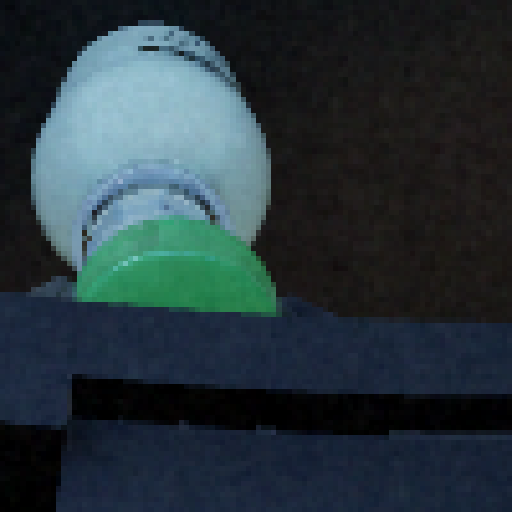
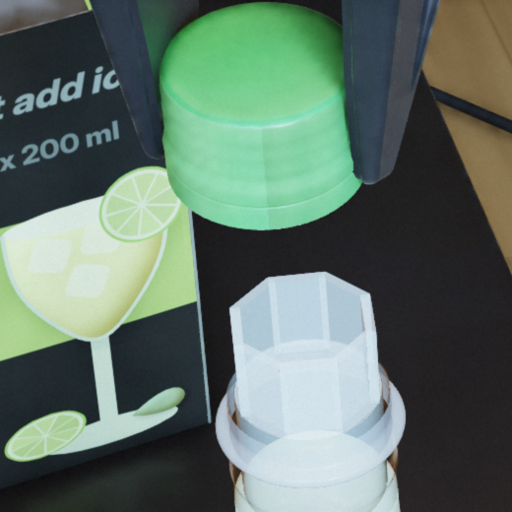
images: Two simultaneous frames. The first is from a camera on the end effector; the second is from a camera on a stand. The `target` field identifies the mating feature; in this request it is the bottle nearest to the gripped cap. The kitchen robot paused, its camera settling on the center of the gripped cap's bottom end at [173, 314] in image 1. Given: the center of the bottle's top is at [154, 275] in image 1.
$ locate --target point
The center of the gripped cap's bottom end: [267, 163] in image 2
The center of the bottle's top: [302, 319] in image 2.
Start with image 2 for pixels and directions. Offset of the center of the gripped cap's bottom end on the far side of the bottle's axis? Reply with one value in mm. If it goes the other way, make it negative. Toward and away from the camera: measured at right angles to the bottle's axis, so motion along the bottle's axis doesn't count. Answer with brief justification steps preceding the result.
Image 2: leading end at [267, 163], bottle at [302, 319]
Image 1: leading end at [173, 314], bottle at [154, 275]
Let g be the gap along the axis, d the offset away from image 2's camera, and s the offset to the right in image 2
s ≈ -2.7 mm
In image 2 it looks 20.2 mm out along the axis: 0.75 g + 0.66 d = 20.2
In image 1 it looks 5.1 mm out along the axis: 0.28 g + 0.95 d + 0.16 s = 5.1
Solving: g = 29.4 mm, d = -2.9 mm
Answer: -2.9

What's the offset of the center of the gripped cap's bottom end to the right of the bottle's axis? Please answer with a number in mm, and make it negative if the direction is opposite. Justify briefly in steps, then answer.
Leading end at [267, 163], bottle at [302, 319]
Gap along the axis ≈ 29.3 mm
Pushed straight on, it lands at [283, 335]
Its miss has a component of 20.0 px left
Scale that way ≈ 7.45 px/mm
Offset = 20.0 / 7.45 = 2.7 mm
Answer: -2.7

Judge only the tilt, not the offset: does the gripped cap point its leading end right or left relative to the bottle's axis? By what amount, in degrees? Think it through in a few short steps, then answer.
Leading end at [267, 163]
10 mm back along its center line: [262, 101]
If it were straight, that would be at [262, 99]
The difference has a component of 0.6 px right
At about 8.06 px/mm, that's 0.6 / 8.06 = 0.1 mm
Its rear end leans asin(0.1 / 10) = 1° that way, so its leading end points left
Answer: left, 1°

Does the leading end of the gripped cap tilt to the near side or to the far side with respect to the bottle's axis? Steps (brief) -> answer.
Leading end at [267, 163]
10 mm back along its center line: [262, 101]
If it were straight, that would be at [262, 99]
The difference has a component of 2.4 px to the near side
At about 4.81 px/mm, that's 2.4 / 4.81 = 0.5 mm
Its rear end leans asin(0.5 / 10) = 3° that way, so its leading end points to the far side
Answer: far side
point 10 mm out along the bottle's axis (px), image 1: [155, 295]
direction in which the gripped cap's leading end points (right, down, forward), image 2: [0.02, 0.70, 0.71]
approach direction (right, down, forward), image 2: [0.03, 0.74, 0.68]
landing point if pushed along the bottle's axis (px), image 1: [168, 253]

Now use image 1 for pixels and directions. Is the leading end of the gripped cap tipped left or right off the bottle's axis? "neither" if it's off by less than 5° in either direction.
neither

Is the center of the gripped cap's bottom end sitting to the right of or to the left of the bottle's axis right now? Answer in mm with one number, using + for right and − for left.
2.2
